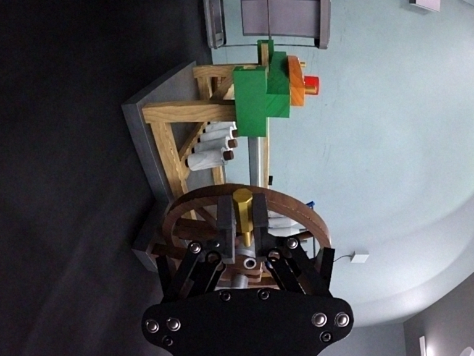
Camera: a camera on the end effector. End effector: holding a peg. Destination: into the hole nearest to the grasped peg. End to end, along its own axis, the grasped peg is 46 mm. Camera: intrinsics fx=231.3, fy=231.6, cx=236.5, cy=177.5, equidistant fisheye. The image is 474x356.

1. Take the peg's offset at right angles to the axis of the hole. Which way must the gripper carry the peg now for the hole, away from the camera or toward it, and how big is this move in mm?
Toward the camera, 2 mm.

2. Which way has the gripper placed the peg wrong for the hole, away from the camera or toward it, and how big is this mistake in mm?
Away from the camera, 2 mm.

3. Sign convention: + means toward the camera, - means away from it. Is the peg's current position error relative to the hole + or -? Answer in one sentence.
The error is -.
